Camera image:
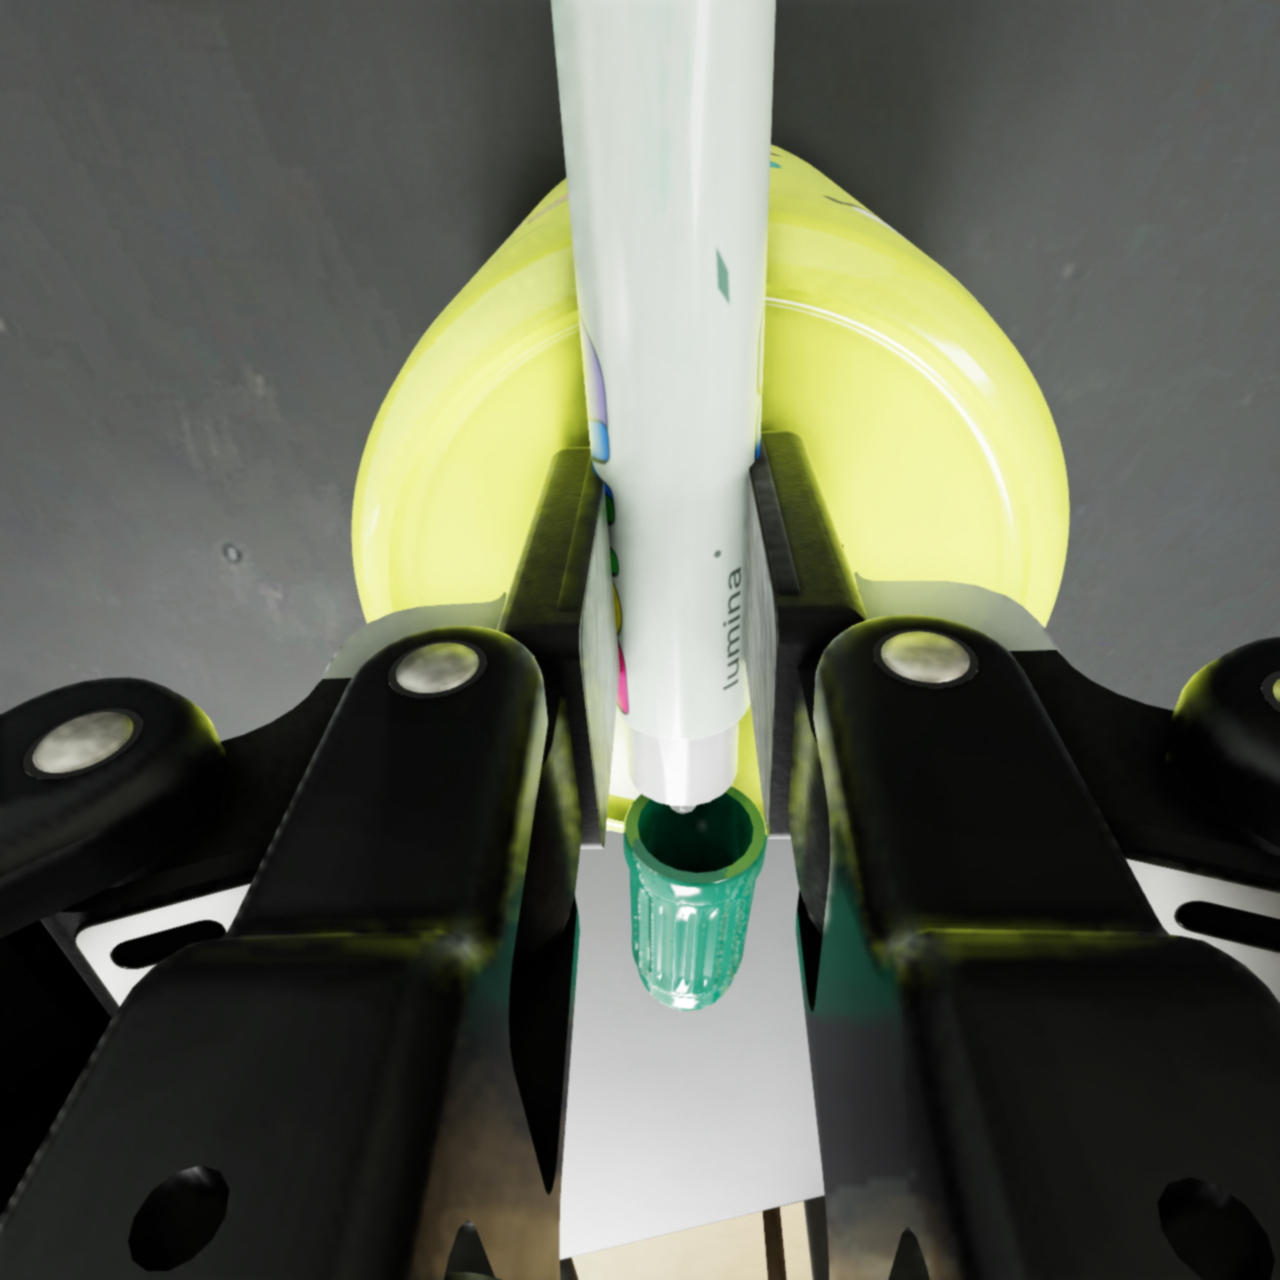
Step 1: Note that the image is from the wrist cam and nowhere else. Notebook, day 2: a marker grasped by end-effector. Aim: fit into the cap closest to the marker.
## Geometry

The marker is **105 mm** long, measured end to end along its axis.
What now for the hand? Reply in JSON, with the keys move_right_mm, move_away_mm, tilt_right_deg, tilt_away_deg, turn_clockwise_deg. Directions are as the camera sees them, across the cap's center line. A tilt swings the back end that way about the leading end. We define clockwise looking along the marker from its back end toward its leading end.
{"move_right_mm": 1.7, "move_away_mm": -1.5, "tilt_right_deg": 3, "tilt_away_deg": 0, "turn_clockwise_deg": 0}
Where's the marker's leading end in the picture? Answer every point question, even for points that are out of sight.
[683, 808]
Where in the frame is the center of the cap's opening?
[695, 826]
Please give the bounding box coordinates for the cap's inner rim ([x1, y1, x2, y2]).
[637, 785, 752, 871]
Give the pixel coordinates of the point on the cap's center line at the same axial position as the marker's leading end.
[695, 818]
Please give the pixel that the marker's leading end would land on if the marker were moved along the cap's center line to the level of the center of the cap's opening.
[683, 816]
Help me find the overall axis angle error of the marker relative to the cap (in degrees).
3
